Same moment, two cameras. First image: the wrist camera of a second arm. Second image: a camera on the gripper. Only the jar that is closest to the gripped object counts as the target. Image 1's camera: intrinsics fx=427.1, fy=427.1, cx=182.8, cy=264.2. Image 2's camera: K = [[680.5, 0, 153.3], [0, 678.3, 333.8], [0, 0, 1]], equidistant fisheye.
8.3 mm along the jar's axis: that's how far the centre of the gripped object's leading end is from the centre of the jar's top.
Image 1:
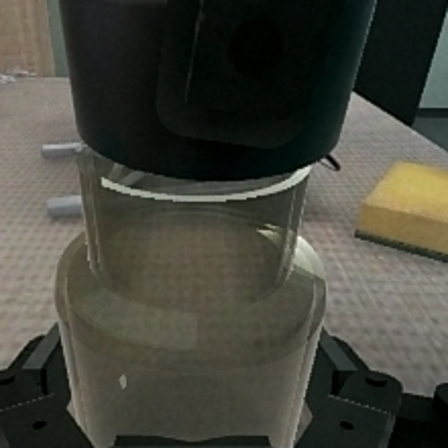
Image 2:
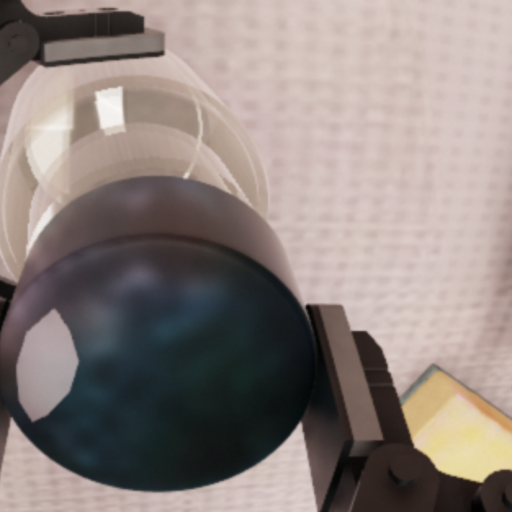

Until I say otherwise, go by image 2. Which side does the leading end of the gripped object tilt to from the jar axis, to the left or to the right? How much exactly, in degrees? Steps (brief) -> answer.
Leading end at (157, 304)
20 mm back along its center line: (157, 358)
If it were straight, that would be at (171, 357)
The difference has a component of 14.6 px to the left
At about 5.2 px/mm, that's 14.6 / 5.2 = 2.8 mm
Its tail end leans asin(2.8 / 20) = 8° that way, so its leading end points to the right
Answer: Right, 8°
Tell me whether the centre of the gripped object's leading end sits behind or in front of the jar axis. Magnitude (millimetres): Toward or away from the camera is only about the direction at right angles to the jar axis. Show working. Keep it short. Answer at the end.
Image 2: leading end at (157, 304), jar at (149, 274)
Image 1: leading end at (207, 118), jar at (193, 154)
Let g be the gap along the axis, d the offset away from image 2's camera, and s the offset to the right in image 2
s ≈ 0.1 mm
In image 2 it looks 6.8 mm out along the axis: 0.49 g + 0.87 d = 6.8
In image 1 it looks 8.2 mm out along the axis: 0.95 g + 0.08 d + 0.3 s = 8.2
Solving: g = 8.3 mm, d = 3.1 mm
Answer: Behind, 3.1 mm
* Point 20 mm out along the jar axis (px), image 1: (195, 63)
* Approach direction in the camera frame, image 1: [-0.01, 0.84, 0.54]
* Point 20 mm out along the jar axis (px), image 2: (161, 321)
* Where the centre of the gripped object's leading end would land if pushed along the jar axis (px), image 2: (152, 285)
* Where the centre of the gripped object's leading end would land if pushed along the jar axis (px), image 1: (205, 153)
